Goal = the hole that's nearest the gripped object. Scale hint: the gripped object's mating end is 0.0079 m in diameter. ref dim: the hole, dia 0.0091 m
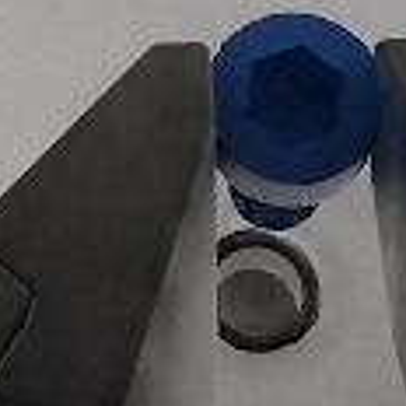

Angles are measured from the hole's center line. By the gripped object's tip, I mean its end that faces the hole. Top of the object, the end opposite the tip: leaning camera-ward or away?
Camera-ward

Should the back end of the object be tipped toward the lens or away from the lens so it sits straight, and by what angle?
Away from the lens, 6°

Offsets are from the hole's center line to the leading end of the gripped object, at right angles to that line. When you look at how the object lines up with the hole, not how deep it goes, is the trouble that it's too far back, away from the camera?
Yes

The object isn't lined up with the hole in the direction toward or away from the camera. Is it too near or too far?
Too far
